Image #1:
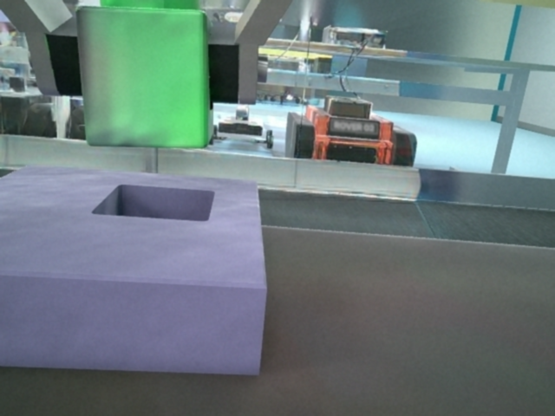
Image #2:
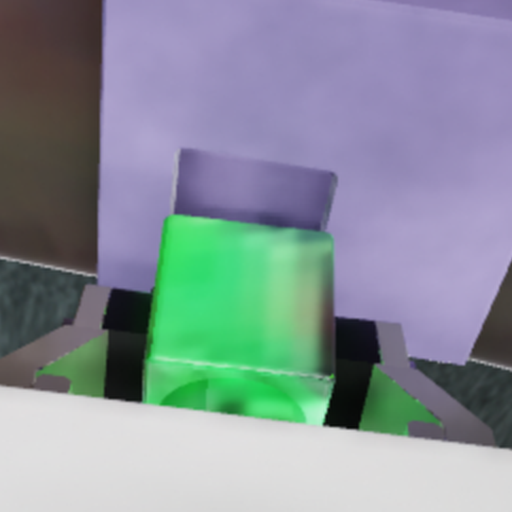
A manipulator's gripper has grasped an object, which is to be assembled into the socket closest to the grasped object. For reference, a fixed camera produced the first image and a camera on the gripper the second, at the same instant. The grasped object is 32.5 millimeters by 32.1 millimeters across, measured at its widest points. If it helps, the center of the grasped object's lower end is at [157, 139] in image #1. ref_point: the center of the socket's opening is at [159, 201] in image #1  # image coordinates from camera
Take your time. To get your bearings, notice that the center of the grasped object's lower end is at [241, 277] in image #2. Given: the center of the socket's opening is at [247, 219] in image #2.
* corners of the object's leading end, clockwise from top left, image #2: [164, 210], [336, 228], [310, 336], [157, 320]
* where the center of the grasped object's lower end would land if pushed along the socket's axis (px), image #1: [156, 204]
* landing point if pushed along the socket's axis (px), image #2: [251, 207]
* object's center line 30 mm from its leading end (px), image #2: [233, 401]
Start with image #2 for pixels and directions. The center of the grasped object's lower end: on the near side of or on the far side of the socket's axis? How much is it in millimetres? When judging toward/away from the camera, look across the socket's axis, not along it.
near side, 3.5 mm
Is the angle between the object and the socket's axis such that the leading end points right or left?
left
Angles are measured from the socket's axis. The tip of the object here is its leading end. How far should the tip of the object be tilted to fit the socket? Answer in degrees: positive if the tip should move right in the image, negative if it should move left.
+3°
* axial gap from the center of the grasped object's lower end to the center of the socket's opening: 20.1 mm
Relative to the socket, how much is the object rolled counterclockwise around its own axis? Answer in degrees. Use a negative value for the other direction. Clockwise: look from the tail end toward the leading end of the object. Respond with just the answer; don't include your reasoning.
+1
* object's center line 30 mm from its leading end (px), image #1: [152, 32]
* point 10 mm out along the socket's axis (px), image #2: [242, 252]
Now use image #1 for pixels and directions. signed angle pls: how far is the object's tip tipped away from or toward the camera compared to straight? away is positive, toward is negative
-2°
